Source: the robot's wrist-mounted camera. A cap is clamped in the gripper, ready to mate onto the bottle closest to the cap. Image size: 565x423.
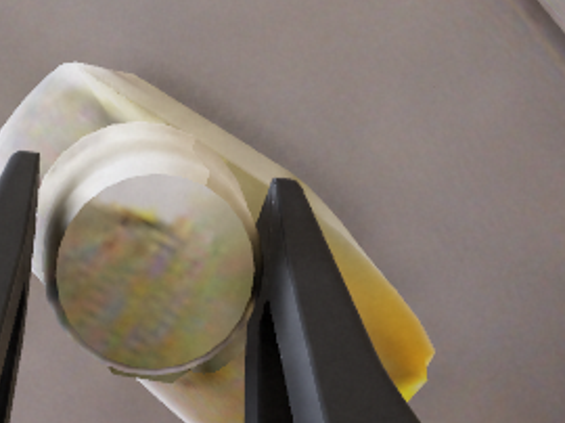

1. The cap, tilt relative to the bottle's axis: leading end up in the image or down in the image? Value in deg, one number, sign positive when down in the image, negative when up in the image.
-4
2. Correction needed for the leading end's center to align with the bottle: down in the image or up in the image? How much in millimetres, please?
Down, 15.0 mm
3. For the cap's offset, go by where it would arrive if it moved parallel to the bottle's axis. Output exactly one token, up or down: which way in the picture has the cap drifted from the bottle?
up
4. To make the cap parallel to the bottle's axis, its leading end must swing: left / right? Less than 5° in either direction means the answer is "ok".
Right
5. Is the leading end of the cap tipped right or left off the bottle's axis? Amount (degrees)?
Left, 10°
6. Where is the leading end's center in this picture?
[138, 228]
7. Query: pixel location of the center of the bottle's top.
[152, 308]
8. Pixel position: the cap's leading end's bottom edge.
[138, 333]
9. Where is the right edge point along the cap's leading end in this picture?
[245, 226]
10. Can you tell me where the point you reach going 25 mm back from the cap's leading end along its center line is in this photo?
[154, 269]
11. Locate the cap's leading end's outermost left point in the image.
[30, 231]
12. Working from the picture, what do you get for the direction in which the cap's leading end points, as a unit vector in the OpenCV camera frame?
[-0.09, -0.15, 0.98]
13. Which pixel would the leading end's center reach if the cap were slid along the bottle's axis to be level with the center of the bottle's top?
[151, 214]
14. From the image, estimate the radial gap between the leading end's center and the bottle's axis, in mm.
15.0 mm
